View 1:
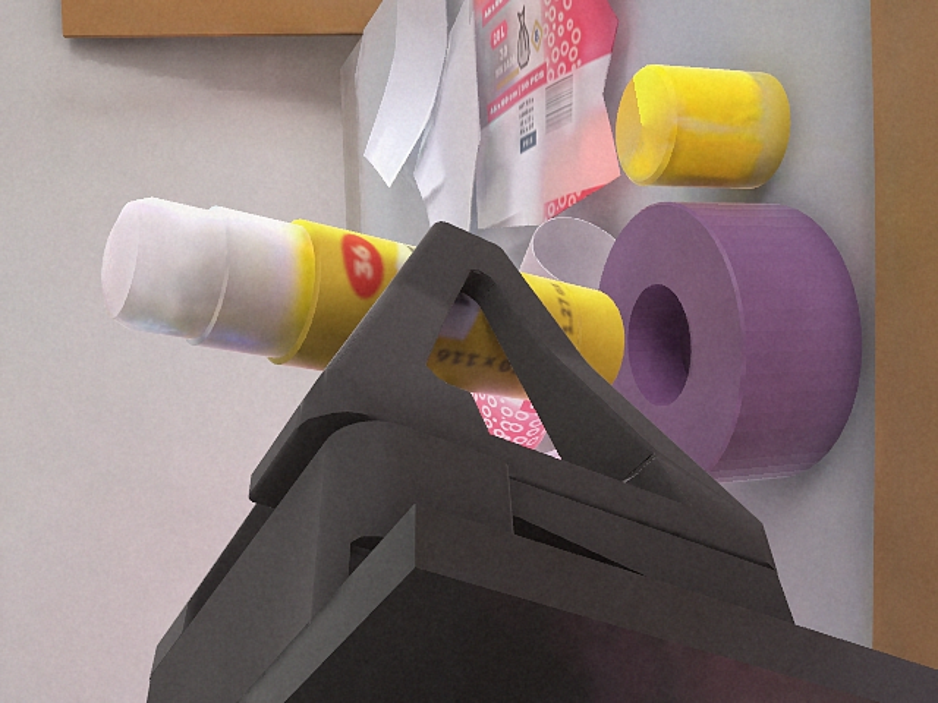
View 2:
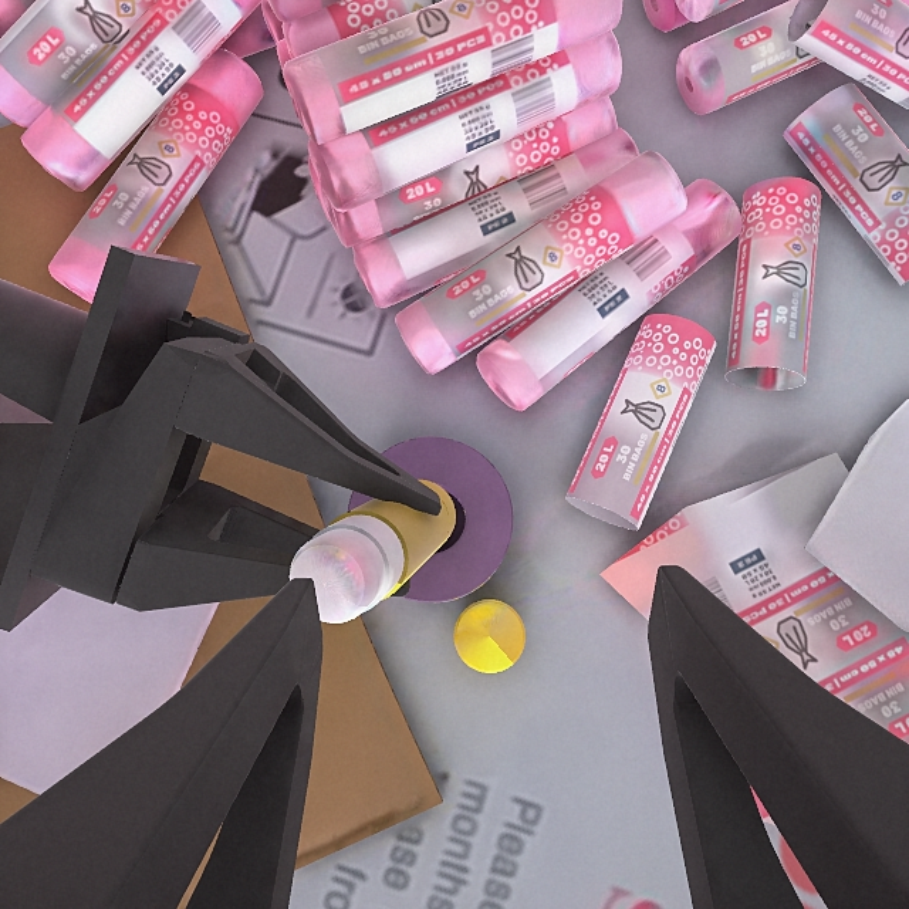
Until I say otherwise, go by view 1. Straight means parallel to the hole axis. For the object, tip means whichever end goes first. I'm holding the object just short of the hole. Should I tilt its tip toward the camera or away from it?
Toward the camera.
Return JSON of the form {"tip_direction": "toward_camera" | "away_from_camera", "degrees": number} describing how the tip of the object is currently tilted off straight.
{"tip_direction": "away_from_camera", "degrees": 15.6}
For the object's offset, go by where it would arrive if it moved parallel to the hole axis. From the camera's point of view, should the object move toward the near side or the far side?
Toward the far side.
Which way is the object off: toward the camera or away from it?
Toward the camera, 2.1 mm.
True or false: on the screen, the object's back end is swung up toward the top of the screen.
True
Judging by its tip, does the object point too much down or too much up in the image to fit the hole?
down
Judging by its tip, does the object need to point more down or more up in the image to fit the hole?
up
